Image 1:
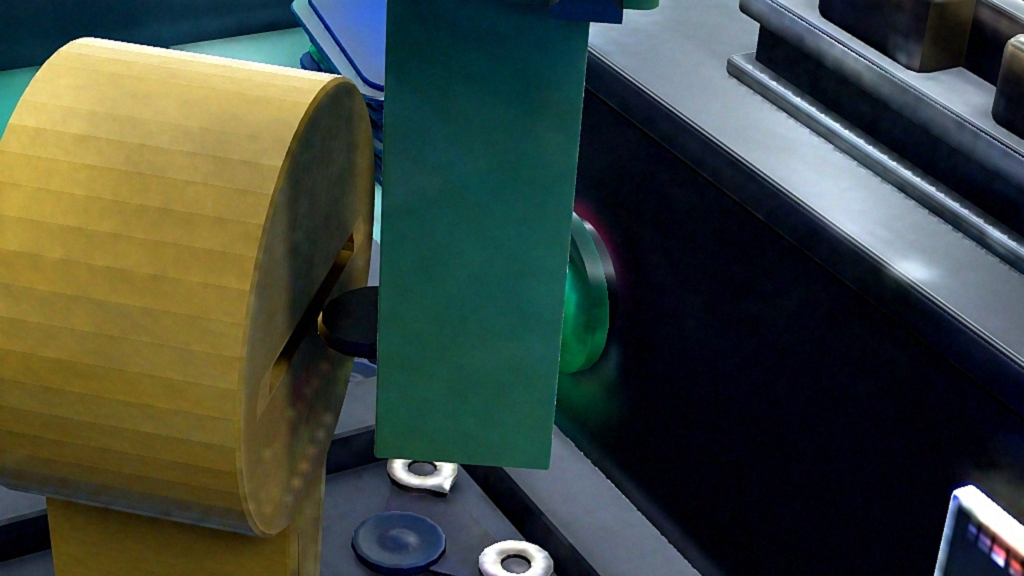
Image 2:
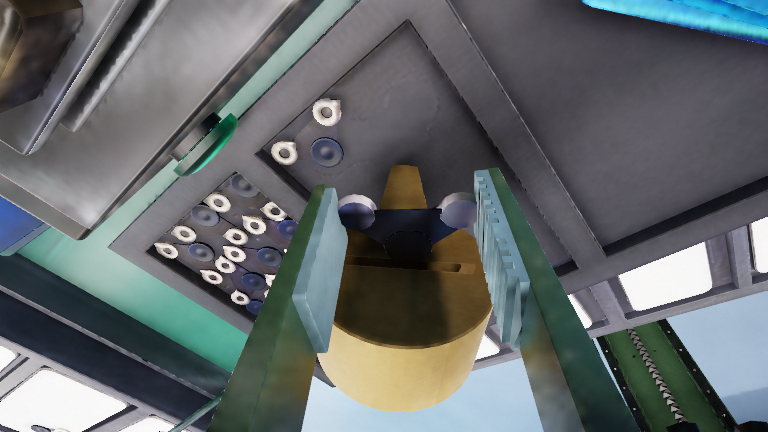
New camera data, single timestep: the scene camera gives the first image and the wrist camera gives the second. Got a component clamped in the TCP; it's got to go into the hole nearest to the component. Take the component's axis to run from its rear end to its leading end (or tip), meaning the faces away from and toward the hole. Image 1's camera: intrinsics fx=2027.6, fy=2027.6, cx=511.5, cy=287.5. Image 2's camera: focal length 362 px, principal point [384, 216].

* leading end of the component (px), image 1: [317, 317]
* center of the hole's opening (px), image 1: [314, 307]
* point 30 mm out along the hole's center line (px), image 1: [508, 340]
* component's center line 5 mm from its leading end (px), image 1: [350, 319]
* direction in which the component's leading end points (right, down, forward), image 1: [-0.99, -0.06, 0.11]
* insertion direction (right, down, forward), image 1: [-0.98, -0.16, 0.15]
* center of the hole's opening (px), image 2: [401, 264]
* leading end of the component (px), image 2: [408, 261]
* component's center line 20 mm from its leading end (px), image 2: [408, 221]
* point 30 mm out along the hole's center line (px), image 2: [407, 197]
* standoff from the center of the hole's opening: 1.3 mm
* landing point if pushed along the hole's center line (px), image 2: [408, 264]
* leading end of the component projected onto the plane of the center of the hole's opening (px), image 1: [309, 316]
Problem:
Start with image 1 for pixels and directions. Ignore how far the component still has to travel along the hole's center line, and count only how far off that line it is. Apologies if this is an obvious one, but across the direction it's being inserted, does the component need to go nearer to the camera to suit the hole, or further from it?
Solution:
further
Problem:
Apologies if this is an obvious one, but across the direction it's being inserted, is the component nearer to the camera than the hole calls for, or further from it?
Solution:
nearer
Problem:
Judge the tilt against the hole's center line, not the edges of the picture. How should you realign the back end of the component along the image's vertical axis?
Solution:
Tilt it down
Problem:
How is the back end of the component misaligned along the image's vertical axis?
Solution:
Tilted up
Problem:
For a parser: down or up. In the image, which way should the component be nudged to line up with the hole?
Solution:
up
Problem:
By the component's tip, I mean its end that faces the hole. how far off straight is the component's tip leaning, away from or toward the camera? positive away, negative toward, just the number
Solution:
-2°
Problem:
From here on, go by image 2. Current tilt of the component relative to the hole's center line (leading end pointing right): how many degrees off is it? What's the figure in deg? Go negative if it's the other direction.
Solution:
5
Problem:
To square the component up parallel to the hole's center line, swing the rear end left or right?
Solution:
right
